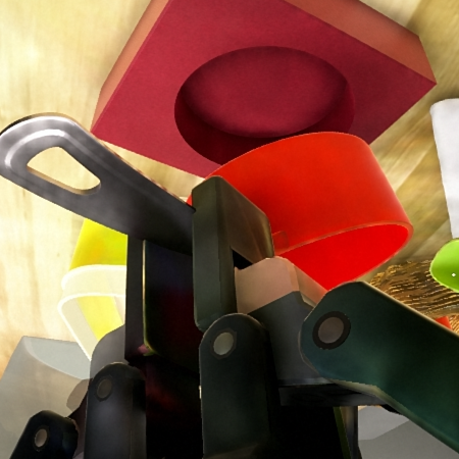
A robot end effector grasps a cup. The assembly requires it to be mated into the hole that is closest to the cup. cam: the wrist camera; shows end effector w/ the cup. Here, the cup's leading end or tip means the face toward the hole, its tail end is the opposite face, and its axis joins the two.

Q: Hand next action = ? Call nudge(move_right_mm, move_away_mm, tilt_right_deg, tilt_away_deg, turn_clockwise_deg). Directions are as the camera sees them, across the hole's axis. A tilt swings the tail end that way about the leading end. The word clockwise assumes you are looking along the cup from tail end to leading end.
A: nudge(-3.9, 1.2, -16, -10, 0)
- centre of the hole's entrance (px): (264, 116)
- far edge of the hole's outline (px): (268, 171)
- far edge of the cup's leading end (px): (274, 225)
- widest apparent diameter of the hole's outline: 181 px
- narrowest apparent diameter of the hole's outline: 125 px
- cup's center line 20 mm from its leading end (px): (297, 238)
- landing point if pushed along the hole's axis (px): (274, 114)
